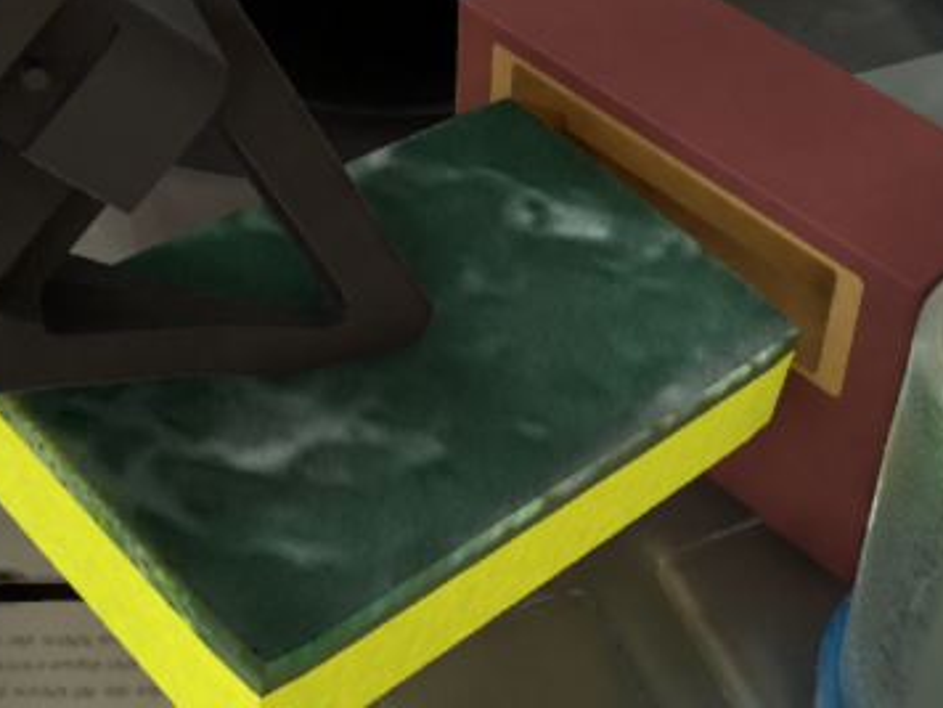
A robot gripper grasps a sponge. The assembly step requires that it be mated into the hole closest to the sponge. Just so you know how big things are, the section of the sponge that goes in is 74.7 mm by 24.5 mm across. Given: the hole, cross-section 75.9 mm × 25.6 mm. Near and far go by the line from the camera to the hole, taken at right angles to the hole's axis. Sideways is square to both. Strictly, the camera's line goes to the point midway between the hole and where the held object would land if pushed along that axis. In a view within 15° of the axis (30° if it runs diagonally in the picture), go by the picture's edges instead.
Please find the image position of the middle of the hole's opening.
(659, 214)
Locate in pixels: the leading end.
(638, 251)
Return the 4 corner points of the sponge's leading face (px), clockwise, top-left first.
(513, 91), (807, 323), (771, 422), (492, 189)
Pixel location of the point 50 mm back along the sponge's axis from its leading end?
(431, 364)
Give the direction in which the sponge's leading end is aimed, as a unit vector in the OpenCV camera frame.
[0.68, -0.30, 0.67]
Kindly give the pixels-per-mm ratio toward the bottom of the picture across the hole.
5.6
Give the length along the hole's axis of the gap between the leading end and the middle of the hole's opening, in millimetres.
2.8 mm
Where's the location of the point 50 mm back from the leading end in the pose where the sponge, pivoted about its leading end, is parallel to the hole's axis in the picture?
(436, 396)
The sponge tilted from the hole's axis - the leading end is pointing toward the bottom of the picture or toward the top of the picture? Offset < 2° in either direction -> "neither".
down
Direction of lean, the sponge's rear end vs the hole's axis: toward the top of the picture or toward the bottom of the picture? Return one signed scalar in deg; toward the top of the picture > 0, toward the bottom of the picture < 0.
+5
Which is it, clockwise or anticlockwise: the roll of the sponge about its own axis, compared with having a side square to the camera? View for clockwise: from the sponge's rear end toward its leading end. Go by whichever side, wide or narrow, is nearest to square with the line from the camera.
anticlockwise
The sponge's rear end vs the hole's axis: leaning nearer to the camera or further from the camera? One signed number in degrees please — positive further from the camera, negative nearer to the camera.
-5
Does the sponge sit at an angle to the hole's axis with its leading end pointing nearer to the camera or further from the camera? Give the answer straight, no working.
further
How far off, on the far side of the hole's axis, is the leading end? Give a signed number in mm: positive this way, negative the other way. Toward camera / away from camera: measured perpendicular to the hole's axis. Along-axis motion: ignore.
+8.0
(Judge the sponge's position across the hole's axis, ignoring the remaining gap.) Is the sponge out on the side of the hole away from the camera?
Yes
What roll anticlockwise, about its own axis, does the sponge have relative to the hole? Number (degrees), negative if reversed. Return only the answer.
-4
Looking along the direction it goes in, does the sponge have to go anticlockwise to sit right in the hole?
Yes
